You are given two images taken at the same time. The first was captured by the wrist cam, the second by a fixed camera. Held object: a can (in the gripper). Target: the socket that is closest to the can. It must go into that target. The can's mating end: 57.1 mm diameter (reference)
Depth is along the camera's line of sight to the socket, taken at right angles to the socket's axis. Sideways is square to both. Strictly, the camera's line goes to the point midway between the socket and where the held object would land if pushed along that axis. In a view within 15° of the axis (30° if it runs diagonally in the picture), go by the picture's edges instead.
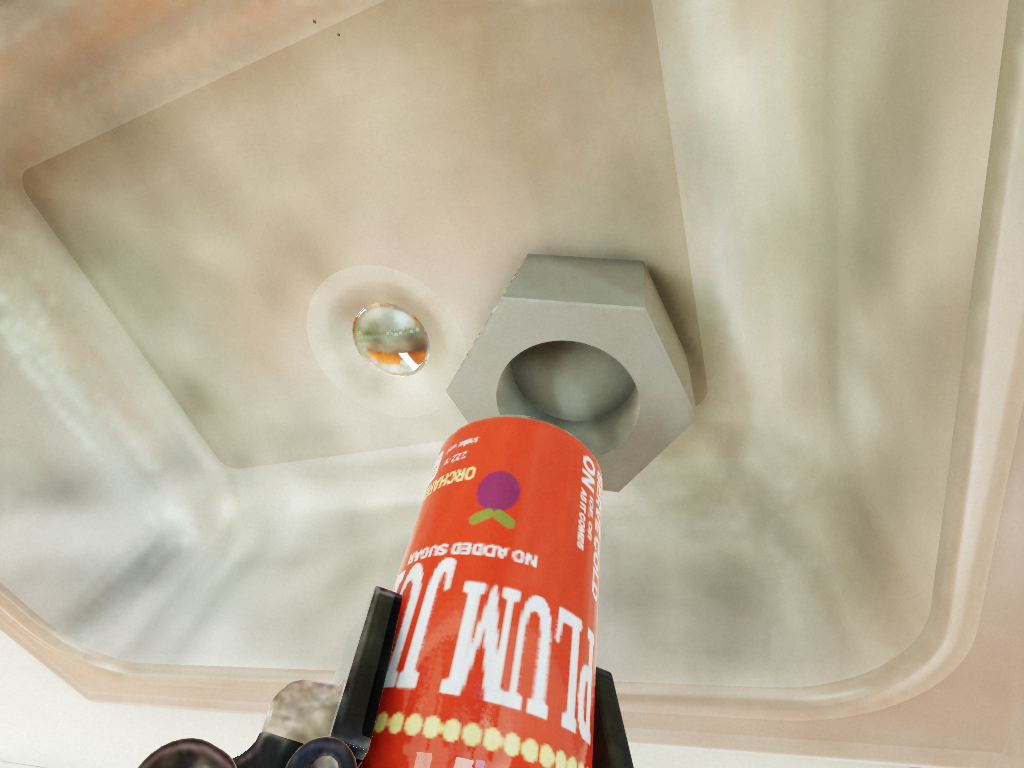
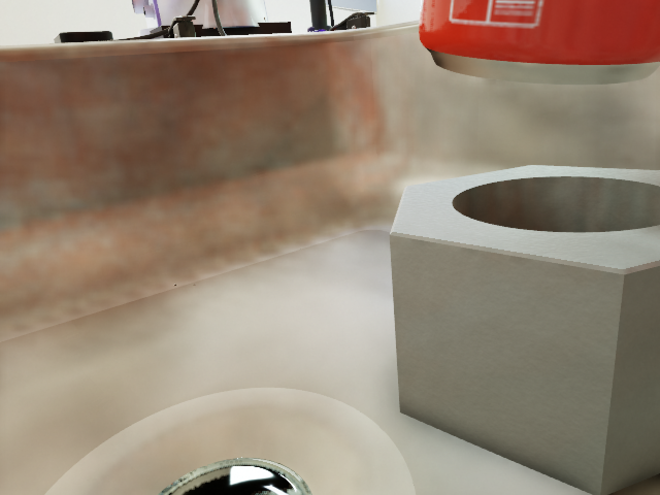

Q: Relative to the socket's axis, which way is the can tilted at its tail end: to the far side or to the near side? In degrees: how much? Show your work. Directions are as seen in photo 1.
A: If it were straight, the can would be seen about 42° from end-on
It's seen about 52° from end-on
Its tail end leans 52 - 42 = 10° to the far side, so its leading end points to the near side
So: far side, 10°

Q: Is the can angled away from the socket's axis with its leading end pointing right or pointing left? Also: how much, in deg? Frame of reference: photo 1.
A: left, 4°

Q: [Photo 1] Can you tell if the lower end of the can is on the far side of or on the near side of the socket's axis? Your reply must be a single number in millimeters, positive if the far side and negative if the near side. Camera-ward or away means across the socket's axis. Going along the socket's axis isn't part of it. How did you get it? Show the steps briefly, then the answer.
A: Photo 1: leading end at (521, 460), socket at (565, 404)
Photo 2: leading end at (535, 66), socket at (561, 199)
Let g be the gap along the axis, d the offset away from photo 1's camera, and s the offset to the right in photo 1
s ≈ -11.2 mm
In photo 1 it looks 22.6 mm out along the axis: 0.57 g + 0.82 d + 0.04 s = 22.6
In photo 2 it looks 31.6 mm out along the axis: 0.97 g - 0.21 d + 0.14 s = 31.6
Solving: g = 35.0 mm, d = 3.8 mm
So: 3.8

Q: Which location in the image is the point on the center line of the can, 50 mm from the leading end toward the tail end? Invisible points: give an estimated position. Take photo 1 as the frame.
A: (496, 599)

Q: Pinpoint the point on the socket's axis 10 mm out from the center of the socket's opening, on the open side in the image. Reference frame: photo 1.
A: (563, 418)

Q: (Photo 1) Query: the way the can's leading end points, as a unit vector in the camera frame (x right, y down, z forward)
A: [0.16, -0.68, 0.72]

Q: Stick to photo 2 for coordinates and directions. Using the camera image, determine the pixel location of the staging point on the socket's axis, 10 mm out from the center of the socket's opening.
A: (563, 162)

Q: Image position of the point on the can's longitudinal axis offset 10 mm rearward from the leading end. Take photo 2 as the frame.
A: (544, 20)

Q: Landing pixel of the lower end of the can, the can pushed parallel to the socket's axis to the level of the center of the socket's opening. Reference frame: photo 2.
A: (530, 207)

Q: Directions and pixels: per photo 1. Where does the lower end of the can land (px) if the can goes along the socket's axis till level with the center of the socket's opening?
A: (537, 405)

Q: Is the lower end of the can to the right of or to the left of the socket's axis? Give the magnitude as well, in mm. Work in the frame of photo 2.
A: left, 7.6 mm

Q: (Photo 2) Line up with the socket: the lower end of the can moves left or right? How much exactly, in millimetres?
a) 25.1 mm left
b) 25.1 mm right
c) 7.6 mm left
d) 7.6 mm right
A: d
